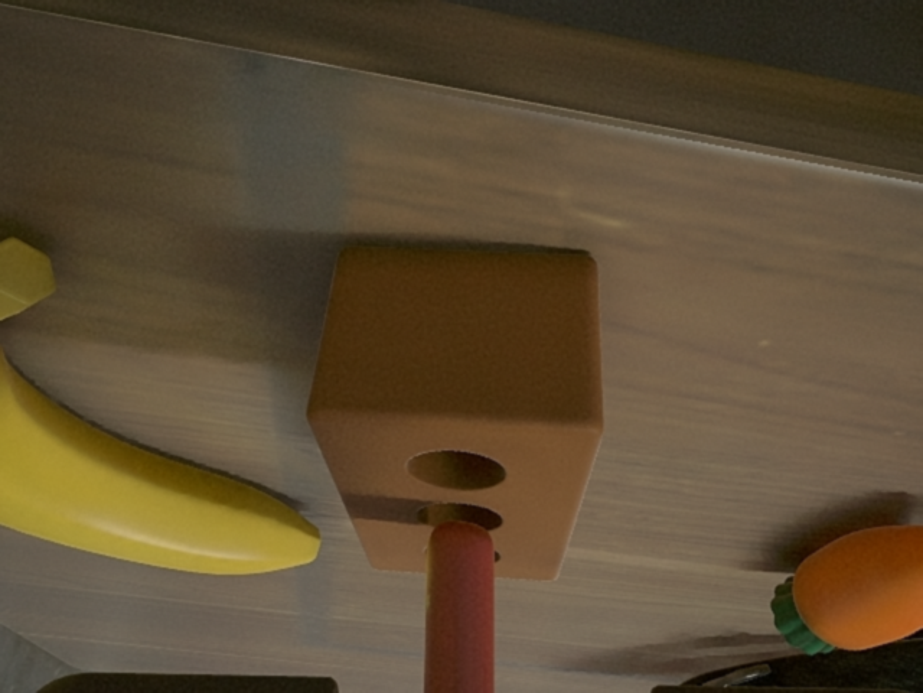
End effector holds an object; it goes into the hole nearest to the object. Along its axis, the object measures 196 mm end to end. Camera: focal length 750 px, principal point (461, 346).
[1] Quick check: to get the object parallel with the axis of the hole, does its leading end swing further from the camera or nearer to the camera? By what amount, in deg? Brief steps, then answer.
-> If it were straight, the object would be seen about 71° from end-on
It's seen about 67° from end-on
Its rear end leans 71 - 67 = 4° nearer to the camera, so its leading end points further from the camera
So: nearer, 4°

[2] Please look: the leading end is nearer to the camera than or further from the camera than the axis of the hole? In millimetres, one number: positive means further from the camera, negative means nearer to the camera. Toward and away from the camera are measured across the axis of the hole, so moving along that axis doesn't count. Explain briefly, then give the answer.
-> Leading end at (460, 525), hole at (459, 518)
Gap along the axis ≈ 2.3 mm
Pushed straight in, it lands at (461, 515)
Its miss has a component of 3.1 px nearer to the camera
Scale that way ≈ 1.5 px/mm
Offset = 3.1 / 1.5 = 2.1 mm
So: -2.1

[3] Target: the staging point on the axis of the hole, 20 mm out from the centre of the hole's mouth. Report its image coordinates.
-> (452, 606)

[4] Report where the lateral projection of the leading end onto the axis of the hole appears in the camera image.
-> (458, 528)

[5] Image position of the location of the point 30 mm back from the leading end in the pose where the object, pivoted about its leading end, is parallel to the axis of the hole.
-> (450, 665)
